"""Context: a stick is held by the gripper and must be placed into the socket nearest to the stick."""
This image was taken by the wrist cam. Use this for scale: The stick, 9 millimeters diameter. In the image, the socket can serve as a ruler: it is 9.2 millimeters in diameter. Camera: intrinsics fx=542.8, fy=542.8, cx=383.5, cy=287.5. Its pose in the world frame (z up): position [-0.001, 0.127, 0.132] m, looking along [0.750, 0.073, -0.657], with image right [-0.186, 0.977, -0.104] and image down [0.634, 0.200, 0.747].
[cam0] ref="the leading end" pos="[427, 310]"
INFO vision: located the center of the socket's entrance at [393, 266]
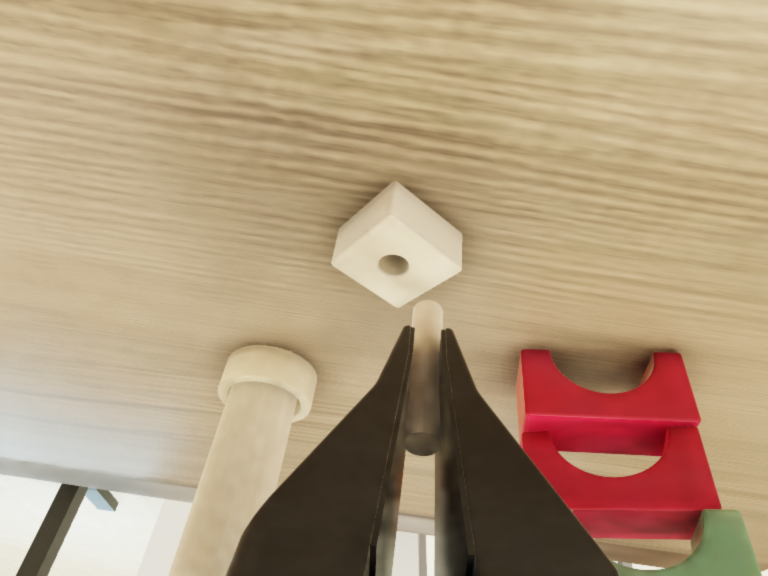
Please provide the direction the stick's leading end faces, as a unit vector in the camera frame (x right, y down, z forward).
[0.09, -0.61, 0.79]
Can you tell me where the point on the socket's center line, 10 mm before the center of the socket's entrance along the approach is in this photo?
[390, 291]
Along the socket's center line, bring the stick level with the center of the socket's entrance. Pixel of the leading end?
[429, 286]
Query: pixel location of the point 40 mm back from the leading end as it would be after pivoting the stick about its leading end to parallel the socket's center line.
[419, 432]
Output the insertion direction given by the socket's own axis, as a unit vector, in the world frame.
[0.00, 0.00, -1.00]
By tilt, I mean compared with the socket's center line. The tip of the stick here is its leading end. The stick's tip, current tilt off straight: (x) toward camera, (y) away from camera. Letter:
y
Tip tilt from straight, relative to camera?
11° away from the camera.
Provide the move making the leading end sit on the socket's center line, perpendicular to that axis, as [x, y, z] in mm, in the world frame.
[-5.3, -12.7, 0.0]
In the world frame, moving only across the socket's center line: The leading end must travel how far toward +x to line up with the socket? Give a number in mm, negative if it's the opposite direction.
-5
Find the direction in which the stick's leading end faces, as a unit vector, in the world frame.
[0.19, 0.03, -0.98]
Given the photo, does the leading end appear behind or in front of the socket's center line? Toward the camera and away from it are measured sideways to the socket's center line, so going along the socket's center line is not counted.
Behind
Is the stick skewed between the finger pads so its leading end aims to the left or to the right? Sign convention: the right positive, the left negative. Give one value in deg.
0
